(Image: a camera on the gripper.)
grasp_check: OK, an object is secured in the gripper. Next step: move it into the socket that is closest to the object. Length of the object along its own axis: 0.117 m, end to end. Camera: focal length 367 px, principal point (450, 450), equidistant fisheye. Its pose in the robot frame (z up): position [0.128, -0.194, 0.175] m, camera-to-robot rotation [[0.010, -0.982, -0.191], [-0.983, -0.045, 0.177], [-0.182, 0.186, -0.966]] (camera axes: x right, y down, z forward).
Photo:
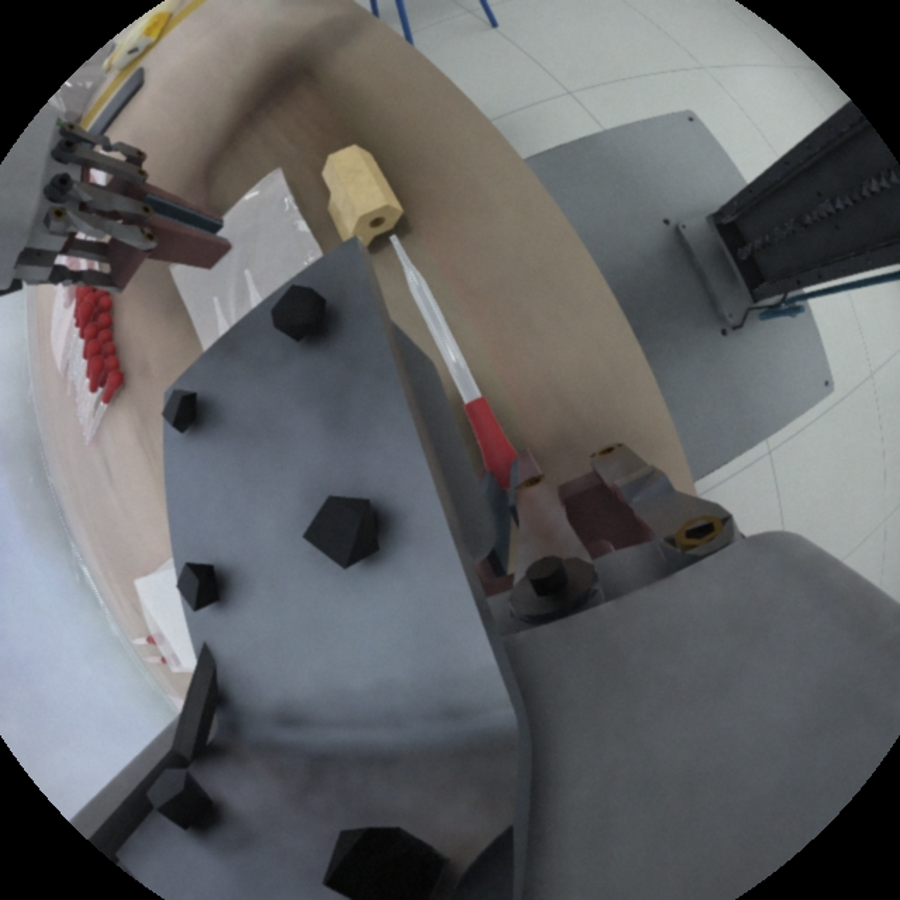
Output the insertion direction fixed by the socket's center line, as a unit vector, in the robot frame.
[0.90, 0.44, 0.00]
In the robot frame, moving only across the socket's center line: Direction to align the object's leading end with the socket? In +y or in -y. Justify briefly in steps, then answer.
Move right ≈ -3.1 mm, along [0.44, -0.89, -0.14]
Move away from the camera ≈ -0.3 mm, along [-0.06, 0.13, -0.99]
y: -3.1 × -0.89 + -0.3 × 0.13 = 2.7 mm
Final answer: +y
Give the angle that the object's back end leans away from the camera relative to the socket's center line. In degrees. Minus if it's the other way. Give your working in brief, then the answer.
If it were straight, the object would be seen about 61° from end-on
It's seen about 62° from end-on
Its back end leans 62 - 61 = 1° away from the camera, so its leading end points towards the camera
Final answer: 1
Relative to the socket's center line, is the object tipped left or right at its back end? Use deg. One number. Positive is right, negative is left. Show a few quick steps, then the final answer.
Leading end at (392, 236)
50 mm back along its center line: (442, 336)
If it were straight, that would be at (442, 336)
The difference has a component of 0.0 px left
At about 2.51 px/mm, that's 0.0 / 2.51 = 0.0 mm
Its back end leans asin(0.0 / 50) = 0° that way
Final answer: 0
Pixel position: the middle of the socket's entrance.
(377, 222)
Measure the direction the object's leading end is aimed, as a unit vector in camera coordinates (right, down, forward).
[-0.43, -0.90, -0.11]
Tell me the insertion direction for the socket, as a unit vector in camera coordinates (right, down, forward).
[-0.43, -0.90, -0.09]
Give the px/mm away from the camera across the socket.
1.1
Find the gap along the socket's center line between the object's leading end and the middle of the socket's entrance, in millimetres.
10.3
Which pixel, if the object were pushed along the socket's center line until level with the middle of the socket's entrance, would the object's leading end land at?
(383, 219)
